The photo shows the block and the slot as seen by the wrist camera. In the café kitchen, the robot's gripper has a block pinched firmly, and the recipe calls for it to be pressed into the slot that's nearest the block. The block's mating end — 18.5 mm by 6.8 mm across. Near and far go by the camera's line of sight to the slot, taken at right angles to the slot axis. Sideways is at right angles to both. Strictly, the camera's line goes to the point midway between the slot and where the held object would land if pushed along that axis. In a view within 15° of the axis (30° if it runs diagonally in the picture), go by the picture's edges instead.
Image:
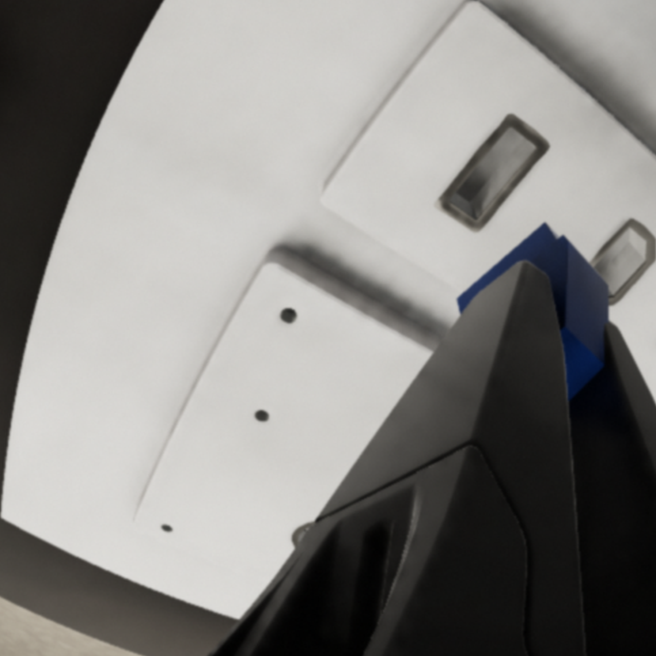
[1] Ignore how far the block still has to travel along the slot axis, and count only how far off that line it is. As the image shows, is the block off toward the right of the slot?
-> No

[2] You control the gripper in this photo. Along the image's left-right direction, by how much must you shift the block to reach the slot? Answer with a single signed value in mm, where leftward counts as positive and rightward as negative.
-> -4.1 mm

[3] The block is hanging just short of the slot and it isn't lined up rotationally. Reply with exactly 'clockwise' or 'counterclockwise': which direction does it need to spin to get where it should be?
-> counterclockwise

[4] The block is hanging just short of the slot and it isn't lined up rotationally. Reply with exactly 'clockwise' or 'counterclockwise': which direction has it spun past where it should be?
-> clockwise

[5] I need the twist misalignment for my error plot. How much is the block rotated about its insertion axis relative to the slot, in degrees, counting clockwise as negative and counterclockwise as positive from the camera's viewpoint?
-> -10°

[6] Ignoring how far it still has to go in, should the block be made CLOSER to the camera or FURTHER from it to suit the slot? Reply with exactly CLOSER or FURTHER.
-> CLOSER

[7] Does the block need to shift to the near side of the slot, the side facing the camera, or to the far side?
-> near
